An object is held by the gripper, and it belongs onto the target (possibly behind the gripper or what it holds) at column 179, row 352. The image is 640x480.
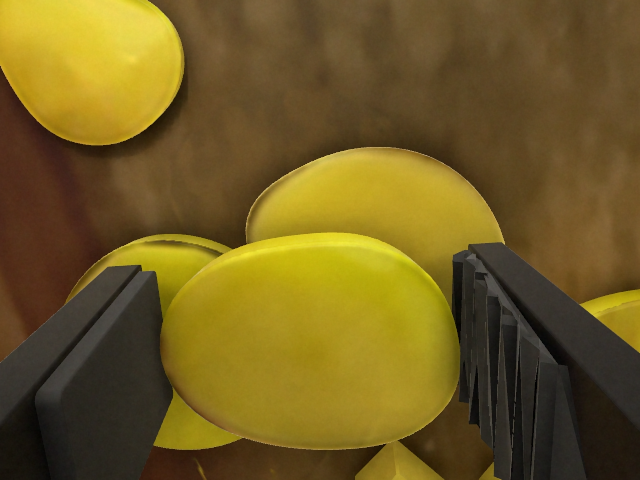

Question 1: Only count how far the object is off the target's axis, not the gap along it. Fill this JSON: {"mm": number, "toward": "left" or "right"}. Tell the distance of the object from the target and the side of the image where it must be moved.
{"mm": 27.3, "toward": "left"}

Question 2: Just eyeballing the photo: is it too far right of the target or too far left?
It's too far right.

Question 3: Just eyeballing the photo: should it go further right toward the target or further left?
It should go further left.

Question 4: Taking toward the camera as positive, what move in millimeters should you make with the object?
-21.1 mm
